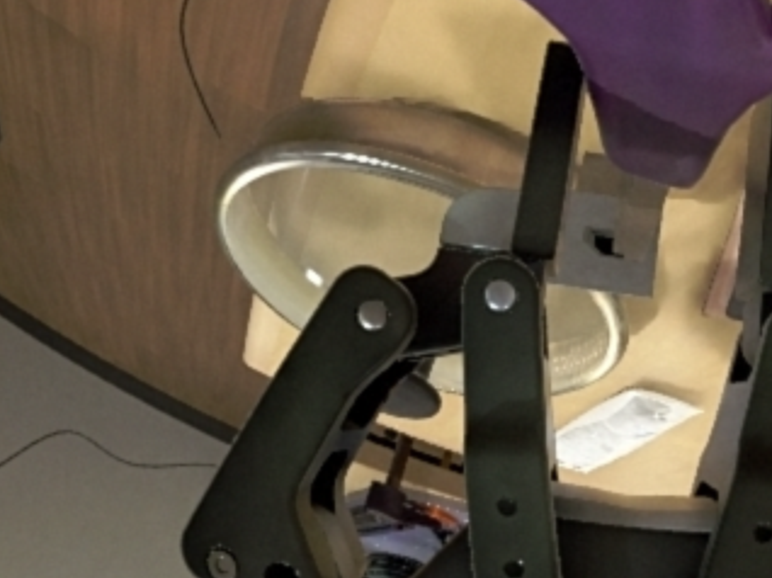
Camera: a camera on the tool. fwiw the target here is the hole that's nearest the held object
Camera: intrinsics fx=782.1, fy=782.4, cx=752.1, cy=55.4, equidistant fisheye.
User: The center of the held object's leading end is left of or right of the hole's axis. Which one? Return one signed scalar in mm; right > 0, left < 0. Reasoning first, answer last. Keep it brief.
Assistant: Leading end at [628, 255], hole at [611, 243]
Gap along the axis ≈ 11.1 mm
Pushed straight in, it lands at [629, 257]
Its miss has a component of 18.6 px right
Scale that way ≈ 3.3 px/mm
Offset = 18.6 / 3.3 = 5.6 mm
=> +5.6

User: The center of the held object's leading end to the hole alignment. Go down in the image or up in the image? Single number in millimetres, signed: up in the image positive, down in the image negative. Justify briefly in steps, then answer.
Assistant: Leading end at [628, 255], hole at [611, 243]
Gap along the axis ≈ 11.1 mm
Pushed straight in, it lands at [629, 257]
Its miss has a component of 13.0 px down in the image
Scale that way ≈ 3.28 px/mm
Offset = 13.0 / 3.28 = 4.0 mm
=> +4.0

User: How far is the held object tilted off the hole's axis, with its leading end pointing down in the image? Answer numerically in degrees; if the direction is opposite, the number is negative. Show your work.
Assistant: Leading end at [628, 255]
50 mm back along its center line: [639, 190]
If it were straight, that would be at [623, 246]
The difference has a component of 56.9 px up in the image
At about 4.35 px/mm, that's 56.9 / 4.35 = 13.1 mm
Its tail end leans asin(13.1 / 50) = 15° that way, so its leading end points down in the image
=> +15
